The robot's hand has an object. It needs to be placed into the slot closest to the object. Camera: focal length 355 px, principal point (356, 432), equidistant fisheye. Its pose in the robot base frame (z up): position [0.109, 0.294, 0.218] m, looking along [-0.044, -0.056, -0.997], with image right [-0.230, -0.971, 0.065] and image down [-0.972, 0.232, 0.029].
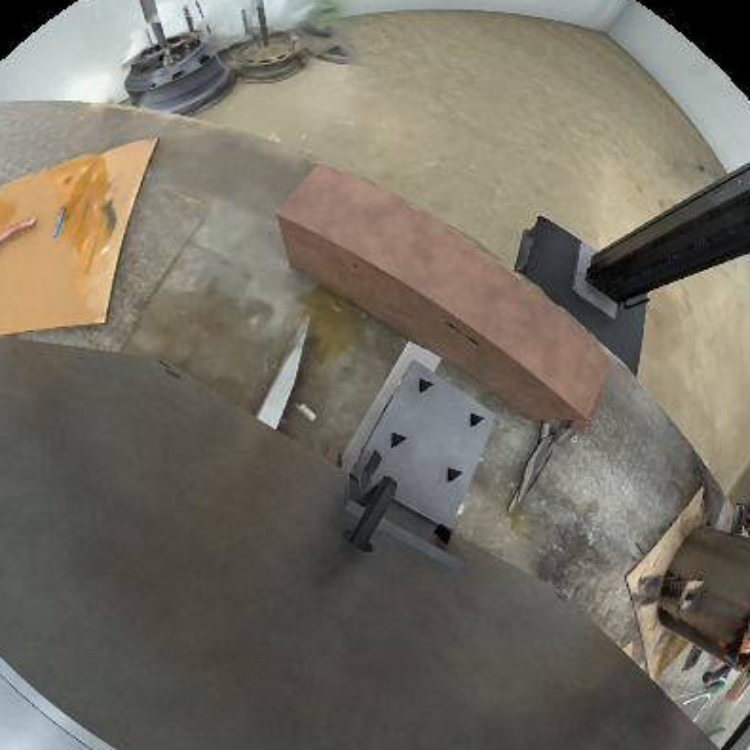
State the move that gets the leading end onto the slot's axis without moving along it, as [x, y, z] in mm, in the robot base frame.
[-8.0, -8.0, 3.8]
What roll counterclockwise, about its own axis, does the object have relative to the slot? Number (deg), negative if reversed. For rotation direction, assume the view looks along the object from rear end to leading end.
17.1
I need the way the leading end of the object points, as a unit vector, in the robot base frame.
[0.71, -0.70, 0.03]
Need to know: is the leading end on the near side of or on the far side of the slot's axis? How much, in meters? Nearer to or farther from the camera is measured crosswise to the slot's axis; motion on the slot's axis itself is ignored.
Can't tell exactly from this view: probably between 0.004 m to the near side and 0.007 m to the far side. A closer look or another angle would help.
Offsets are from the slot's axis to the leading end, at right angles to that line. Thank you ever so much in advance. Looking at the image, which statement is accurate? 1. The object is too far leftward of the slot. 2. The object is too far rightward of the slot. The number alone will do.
1
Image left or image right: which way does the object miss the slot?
Image left
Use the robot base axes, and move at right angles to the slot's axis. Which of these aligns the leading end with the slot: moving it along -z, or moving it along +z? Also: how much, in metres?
Hard to tell from this view: probably between 0.001 m +z and 0.011 m +z. I'd look again from closer, or from another side.
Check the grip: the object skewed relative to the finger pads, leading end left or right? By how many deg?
Unclear from this view: somewhere between 20.0° left and 23.0° right. A closer look or another angle would help.
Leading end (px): (425, 349)
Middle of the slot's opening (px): (462, 333)
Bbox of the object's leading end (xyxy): [409, 340, 441, 358]
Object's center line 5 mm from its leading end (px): (420, 357)
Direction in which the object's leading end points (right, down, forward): [0.52, -0.85, -0.02]
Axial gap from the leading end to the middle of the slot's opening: 0.017 m
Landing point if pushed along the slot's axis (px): (441, 322)
